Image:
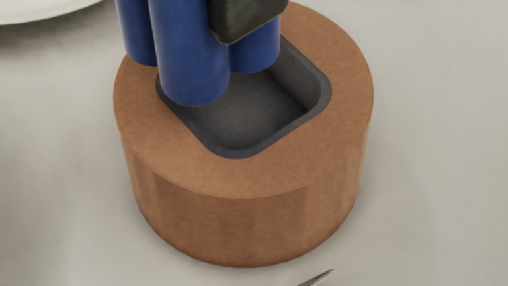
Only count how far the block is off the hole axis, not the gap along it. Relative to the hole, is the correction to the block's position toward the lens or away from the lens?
Toward the lens
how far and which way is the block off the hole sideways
11.0 mm left
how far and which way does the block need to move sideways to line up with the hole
11.0 mm right
